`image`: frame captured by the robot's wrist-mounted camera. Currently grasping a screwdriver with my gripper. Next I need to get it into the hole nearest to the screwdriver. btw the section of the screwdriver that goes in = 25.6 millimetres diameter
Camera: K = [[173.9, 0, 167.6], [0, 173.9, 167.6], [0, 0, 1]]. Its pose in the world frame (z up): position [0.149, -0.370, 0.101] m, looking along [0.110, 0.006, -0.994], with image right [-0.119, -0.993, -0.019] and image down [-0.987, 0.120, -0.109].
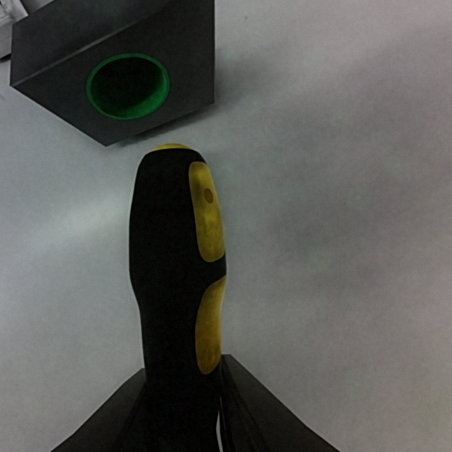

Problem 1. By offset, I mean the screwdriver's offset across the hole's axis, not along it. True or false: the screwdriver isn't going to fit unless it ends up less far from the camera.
False

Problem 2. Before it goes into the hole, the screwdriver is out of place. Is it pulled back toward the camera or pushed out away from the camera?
Pulled back

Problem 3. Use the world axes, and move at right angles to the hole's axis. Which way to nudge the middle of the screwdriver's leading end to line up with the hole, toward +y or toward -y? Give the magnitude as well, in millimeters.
+y, 7.9 mm

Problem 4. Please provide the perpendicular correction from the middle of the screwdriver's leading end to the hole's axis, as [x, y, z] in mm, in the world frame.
[-2.0, 7.9, -3.1]

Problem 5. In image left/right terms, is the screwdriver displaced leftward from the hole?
No

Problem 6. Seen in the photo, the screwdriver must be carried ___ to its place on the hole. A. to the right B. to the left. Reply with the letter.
B

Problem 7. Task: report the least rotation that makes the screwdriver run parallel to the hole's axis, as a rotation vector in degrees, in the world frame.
[1, 11, 13]

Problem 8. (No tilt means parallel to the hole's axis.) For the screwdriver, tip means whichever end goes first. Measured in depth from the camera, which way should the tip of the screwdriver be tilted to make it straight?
Away from the camera

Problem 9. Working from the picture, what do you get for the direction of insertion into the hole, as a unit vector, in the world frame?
[0.96, 0.16, -0.22]

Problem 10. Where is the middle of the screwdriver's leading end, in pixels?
(171, 145)

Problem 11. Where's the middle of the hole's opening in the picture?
(130, 93)

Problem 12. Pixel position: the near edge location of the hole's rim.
(117, 58)

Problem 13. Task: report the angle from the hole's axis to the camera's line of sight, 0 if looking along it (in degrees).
46°

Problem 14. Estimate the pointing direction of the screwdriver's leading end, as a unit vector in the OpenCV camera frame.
[-0.05, -0.99, 0.15]

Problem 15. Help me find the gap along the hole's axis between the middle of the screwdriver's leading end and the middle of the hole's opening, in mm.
26.4 mm

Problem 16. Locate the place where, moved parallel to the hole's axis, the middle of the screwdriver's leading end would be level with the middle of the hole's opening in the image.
(150, 80)

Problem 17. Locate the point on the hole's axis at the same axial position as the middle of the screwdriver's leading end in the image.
(147, 156)

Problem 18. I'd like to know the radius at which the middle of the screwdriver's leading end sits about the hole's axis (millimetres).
8.7 mm

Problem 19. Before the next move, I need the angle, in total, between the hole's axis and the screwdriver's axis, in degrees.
17°
